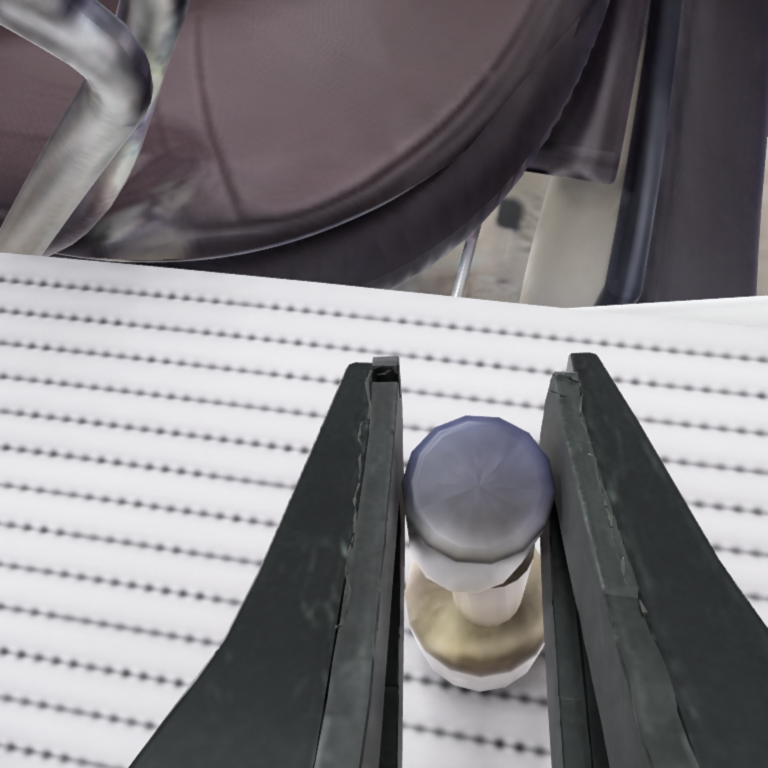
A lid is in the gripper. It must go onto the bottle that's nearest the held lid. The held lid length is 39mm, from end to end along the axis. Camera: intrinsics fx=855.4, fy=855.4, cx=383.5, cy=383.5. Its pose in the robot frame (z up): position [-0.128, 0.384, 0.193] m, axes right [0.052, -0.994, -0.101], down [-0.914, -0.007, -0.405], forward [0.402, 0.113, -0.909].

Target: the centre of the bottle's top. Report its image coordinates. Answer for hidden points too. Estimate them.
(490, 543)
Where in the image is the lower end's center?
(467, 533)
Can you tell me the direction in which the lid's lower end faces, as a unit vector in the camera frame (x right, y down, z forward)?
[0.07, 0.28, 0.96]
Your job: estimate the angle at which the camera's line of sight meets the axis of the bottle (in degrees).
13.5
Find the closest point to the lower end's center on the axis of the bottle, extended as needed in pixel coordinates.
(490, 539)
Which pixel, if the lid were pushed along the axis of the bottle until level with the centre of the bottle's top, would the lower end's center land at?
(467, 537)
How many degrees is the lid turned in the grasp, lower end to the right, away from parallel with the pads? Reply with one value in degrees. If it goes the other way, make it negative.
0.0
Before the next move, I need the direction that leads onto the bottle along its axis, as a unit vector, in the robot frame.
[0.00, 0.00, -1.00]
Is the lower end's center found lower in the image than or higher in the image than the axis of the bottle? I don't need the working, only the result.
Higher
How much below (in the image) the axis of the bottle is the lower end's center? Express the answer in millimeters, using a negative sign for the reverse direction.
-0.8
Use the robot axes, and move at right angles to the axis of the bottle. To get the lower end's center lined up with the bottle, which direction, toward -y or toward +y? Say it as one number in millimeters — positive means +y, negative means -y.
-3.0
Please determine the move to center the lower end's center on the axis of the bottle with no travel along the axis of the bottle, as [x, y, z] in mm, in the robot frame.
[-0.7, -3.0, 0.0]
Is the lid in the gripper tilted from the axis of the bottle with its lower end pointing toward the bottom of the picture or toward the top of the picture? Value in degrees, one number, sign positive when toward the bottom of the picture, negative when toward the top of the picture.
-7.8
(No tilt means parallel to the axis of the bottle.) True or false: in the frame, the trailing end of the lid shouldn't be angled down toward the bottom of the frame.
True
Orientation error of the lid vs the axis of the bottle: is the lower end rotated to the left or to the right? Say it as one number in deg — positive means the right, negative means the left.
-1.8
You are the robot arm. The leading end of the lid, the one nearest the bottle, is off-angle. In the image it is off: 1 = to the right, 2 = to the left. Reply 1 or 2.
2
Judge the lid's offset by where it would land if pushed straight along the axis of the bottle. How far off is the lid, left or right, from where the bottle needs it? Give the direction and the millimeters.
3.0 mm left
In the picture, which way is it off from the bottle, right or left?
left
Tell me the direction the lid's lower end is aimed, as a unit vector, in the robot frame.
[0.13, 0.04, -0.99]
